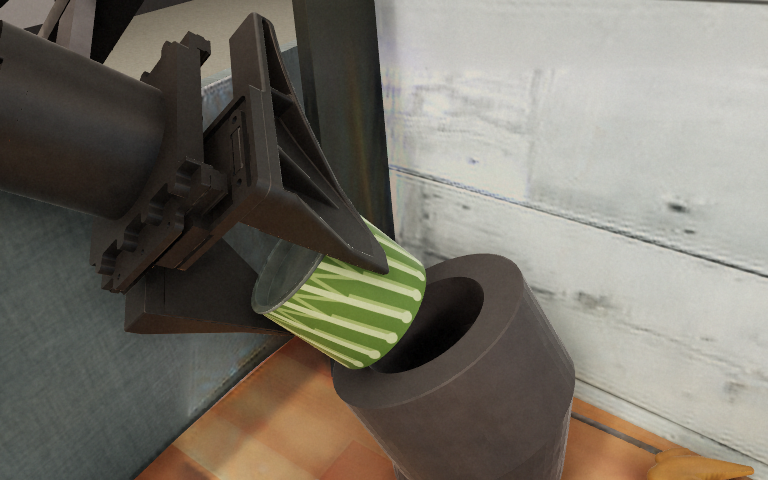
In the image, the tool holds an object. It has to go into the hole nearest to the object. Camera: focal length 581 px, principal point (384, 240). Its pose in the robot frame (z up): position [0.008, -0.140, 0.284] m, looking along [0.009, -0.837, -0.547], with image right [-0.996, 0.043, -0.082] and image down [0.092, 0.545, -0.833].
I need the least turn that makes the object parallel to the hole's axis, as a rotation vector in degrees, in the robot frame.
[7, -14, -6]

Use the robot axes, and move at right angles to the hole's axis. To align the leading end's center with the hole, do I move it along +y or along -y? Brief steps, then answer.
Move right ≈ 14.3 mm, along [-0.86, -0.32, 0.39]
Move farther from the camera ≈ -9.2 mm, along [0.22, -0.93, -0.29]
y: 14.3 × -0.32 + -9.2 × -0.93 = 4.0 mm
Final answer: +y

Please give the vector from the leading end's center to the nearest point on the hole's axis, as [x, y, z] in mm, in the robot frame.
[-14.3, 4.0, 8.2]

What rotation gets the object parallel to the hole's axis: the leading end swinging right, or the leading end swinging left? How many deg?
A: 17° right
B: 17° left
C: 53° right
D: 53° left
B

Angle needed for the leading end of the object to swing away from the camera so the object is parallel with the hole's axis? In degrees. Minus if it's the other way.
-4

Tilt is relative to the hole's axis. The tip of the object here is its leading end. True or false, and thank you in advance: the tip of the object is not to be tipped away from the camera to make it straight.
True

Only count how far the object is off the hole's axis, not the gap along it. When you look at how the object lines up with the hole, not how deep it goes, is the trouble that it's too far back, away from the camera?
Yes

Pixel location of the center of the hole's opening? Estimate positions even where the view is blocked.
(422, 322)

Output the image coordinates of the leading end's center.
(380, 311)

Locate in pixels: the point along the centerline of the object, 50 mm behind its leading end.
(304, 258)

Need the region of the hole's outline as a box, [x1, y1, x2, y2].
[364, 276, 483, 373]

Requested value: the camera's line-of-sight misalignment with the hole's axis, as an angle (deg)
61°

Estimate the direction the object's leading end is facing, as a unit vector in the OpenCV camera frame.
[0.72, 0.56, 0.40]

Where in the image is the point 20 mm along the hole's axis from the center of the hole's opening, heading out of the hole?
(401, 292)

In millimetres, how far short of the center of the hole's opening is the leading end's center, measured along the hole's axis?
14.0 mm

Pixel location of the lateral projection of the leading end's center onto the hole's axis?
(408, 301)
